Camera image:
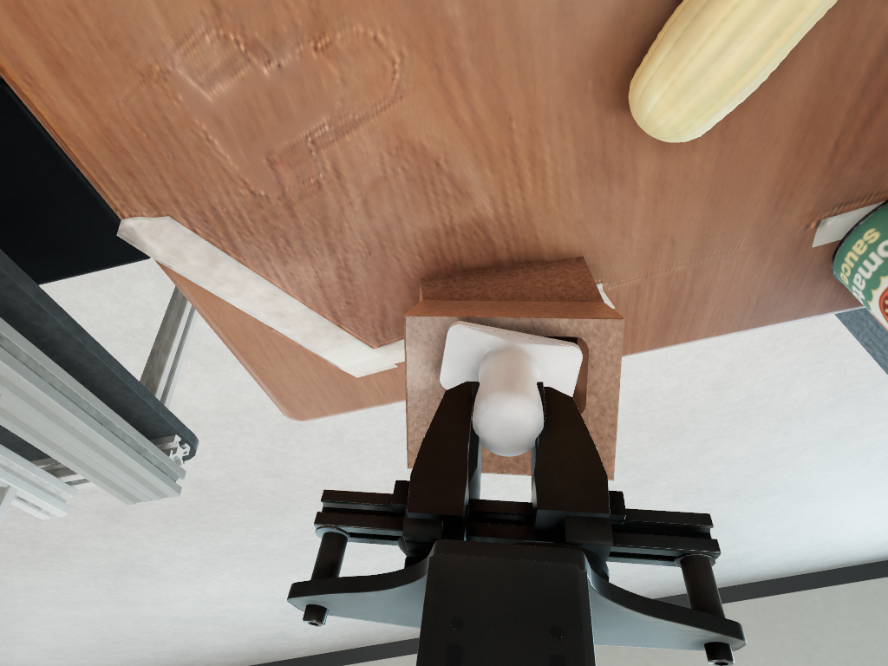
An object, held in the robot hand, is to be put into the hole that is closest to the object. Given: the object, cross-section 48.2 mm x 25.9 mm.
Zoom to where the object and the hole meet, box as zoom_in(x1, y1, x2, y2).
zoom_in(350, 240, 610, 500)
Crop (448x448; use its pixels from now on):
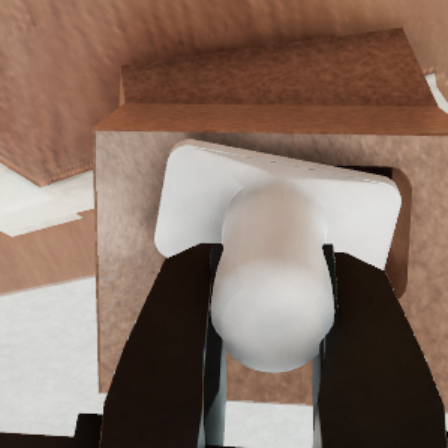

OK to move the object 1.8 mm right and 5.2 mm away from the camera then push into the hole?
No. Tilt the object's tail end 5.1° towards the camera, pivoting on its leading end. Twist it 10.3° counterclockwise, as seen from its tail end. Then make that move, and slide it straight in.

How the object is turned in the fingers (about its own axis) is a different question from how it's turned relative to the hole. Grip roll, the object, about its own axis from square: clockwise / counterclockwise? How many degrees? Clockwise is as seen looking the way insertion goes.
clockwise, 9.9°
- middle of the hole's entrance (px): x=283, y=233
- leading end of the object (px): x=274, y=213
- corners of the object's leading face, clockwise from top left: x=173, y=134, x=403, y=178, x=373, y=290, x=154, y=246
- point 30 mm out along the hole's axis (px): x=283, y=280
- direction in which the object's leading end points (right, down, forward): [0.13, -0.28, 0.95]
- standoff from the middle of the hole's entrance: 2.3 mm
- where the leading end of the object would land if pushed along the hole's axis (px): x=274, y=210
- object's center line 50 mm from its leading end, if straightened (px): x=272, y=295
